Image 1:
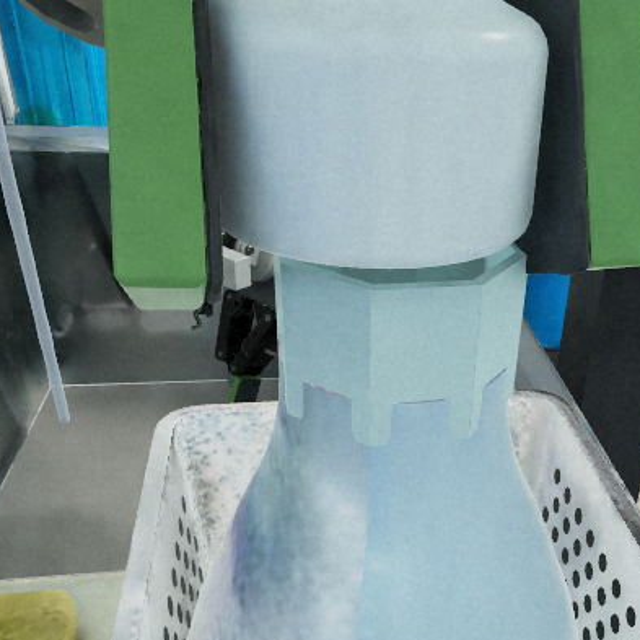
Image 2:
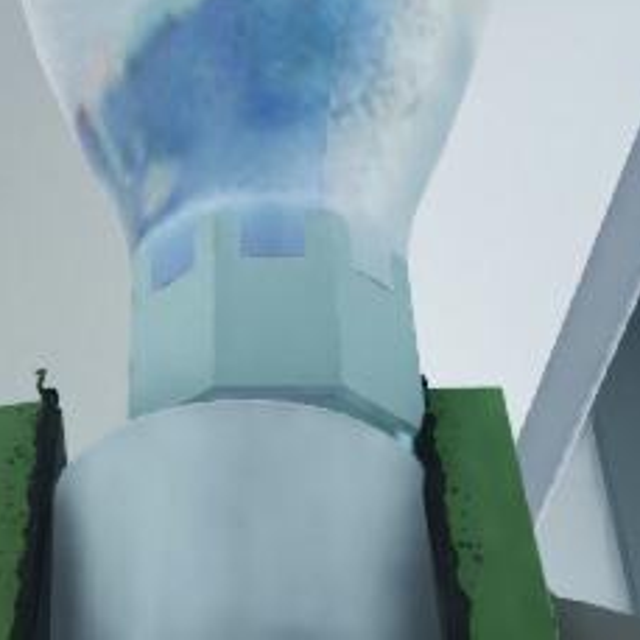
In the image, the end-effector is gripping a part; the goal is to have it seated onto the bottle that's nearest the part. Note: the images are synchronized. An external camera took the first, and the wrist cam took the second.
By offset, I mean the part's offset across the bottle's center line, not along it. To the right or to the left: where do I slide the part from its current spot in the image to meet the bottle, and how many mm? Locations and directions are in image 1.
To the right, 3.1 mm
